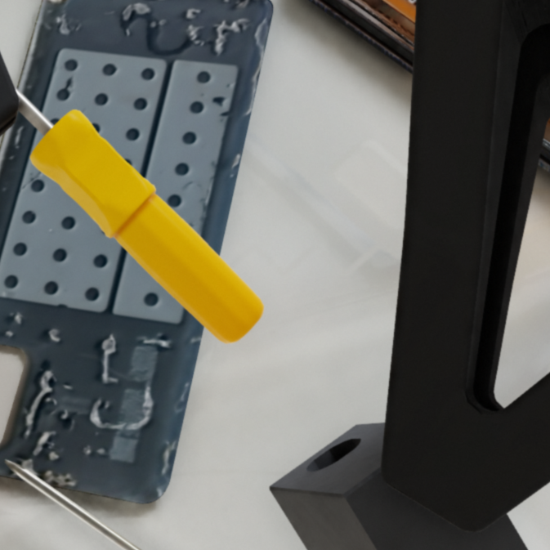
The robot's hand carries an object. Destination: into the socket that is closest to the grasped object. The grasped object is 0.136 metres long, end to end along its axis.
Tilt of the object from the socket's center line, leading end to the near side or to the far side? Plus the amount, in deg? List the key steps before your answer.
If it were straight, the object would be seen about 87° from end-on
It's seen about 81° from end-on
Its rear end leans 87 - 81 = 6° to the near side, so its leading end points to the far side
Final answer: 6° to the far side
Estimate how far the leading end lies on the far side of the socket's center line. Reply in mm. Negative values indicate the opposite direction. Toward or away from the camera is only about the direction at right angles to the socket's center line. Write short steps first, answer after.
Leading end at (248, 328), socket at (333, 454)
Gap along the axis ≈ 30.7 mm
Pushed straight in, it lands at (329, 460)
Its miss has a component of 3.0 px to the near side
Scale that way ≈ 1.15 px/mm
Offset = 3.0 / 1.15 = 2.6 mm
Final answer: -2.6
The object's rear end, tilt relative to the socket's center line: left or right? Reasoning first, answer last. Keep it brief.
Leading end at (248, 328)
50 mm back along its center line: (57, 139)
If it were straight, that would be at (109, 102)
The difference has a component of 63.2 px left
At about 5.39 px/mm, that's 63.2 / 5.39 = 11.7 mm
Its rear end leans asin(11.7 / 50) = 14° that way, so its leading end points right
Final answer: left
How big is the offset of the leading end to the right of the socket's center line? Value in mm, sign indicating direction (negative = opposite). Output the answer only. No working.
-1.2
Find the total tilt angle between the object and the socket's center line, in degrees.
15
